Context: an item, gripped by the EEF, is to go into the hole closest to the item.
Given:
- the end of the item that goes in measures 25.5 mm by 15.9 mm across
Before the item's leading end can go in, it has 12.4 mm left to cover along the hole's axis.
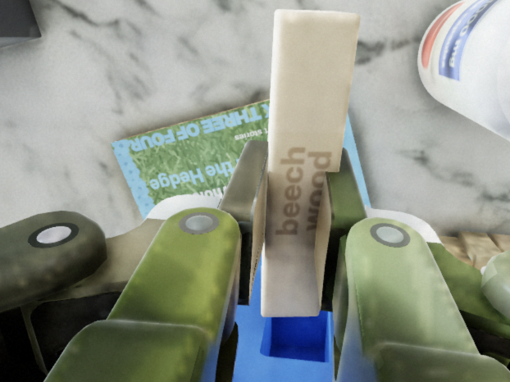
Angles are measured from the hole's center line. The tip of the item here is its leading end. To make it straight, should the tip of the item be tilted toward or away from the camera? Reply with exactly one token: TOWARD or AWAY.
TOWARD
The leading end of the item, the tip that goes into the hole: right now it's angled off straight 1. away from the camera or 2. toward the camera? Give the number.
1
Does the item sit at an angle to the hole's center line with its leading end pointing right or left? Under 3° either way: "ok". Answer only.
ok
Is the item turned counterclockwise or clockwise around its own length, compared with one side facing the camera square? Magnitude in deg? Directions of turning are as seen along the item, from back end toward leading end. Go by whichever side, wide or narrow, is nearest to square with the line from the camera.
Counterclockwise, 6°
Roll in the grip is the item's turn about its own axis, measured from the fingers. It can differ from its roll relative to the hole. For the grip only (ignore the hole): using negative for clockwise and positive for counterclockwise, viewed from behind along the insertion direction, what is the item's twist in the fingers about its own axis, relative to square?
6°
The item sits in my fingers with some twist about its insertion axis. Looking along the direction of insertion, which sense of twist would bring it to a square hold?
Clockwise
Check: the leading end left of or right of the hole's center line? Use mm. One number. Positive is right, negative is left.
-3.7
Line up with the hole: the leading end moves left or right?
Right
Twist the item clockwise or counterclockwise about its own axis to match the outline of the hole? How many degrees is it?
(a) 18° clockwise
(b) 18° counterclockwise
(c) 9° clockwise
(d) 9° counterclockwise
c
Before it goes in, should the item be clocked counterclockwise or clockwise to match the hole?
clockwise
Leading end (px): (287, 283)
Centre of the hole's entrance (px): (298, 319)
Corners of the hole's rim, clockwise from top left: (272, 285), (329, 290), (331, 363), (259, 355)
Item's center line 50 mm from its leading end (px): (295, 119)
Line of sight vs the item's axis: 48°
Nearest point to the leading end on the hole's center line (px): (299, 284)
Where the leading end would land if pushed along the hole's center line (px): (286, 318)
